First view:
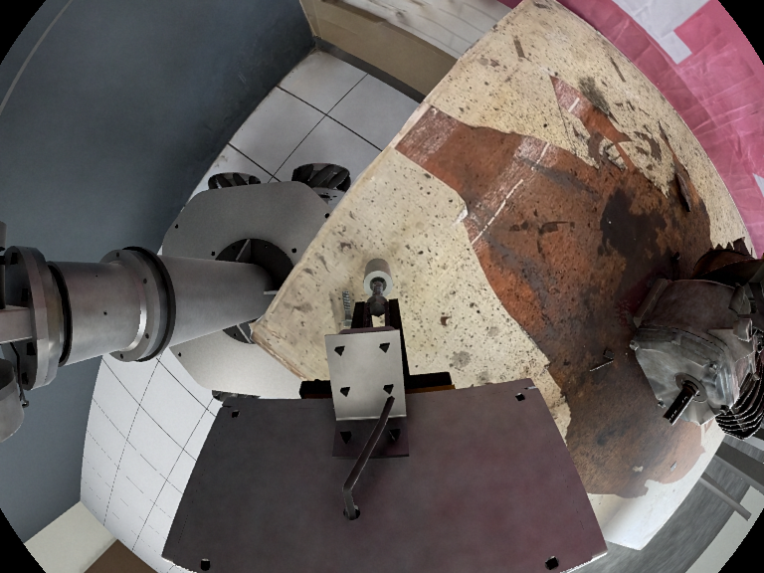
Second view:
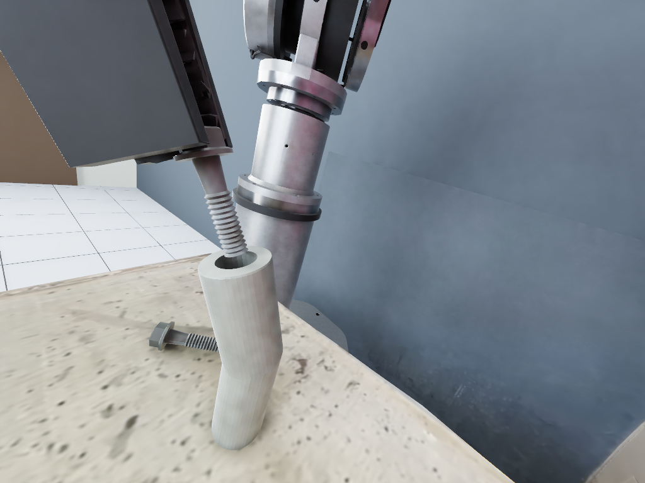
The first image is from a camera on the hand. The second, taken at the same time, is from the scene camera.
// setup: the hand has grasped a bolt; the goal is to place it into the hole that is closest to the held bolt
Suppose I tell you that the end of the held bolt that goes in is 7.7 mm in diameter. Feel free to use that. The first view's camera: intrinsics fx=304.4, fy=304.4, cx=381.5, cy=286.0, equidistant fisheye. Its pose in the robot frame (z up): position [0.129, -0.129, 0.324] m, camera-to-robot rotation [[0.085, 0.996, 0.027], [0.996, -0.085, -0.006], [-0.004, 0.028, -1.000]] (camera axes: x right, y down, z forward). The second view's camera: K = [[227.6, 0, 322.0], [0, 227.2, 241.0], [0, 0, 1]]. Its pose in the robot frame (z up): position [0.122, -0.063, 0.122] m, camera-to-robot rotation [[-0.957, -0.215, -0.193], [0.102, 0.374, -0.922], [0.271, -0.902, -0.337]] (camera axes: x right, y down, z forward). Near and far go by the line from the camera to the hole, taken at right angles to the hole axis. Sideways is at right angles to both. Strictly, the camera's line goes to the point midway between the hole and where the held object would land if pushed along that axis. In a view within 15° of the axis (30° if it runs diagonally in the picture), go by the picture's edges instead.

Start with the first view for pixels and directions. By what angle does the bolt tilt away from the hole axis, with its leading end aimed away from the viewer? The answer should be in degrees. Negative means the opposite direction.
-8
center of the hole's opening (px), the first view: (378, 284)
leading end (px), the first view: (377, 285)
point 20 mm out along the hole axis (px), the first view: (378, 293)
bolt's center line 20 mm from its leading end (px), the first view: (377, 297)
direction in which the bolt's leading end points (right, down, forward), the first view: [0.00, -0.45, 0.90]
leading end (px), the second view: (236, 252)
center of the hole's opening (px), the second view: (236, 259)
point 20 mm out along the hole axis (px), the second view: (225, 200)
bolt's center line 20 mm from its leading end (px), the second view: (216, 192)
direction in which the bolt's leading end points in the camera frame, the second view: [0.16, 0.92, 0.36]
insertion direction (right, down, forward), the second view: [0.02, 0.93, 0.38]
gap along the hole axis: 2.5 mm
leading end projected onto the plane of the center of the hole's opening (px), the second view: (237, 258)
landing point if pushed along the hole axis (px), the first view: (377, 284)
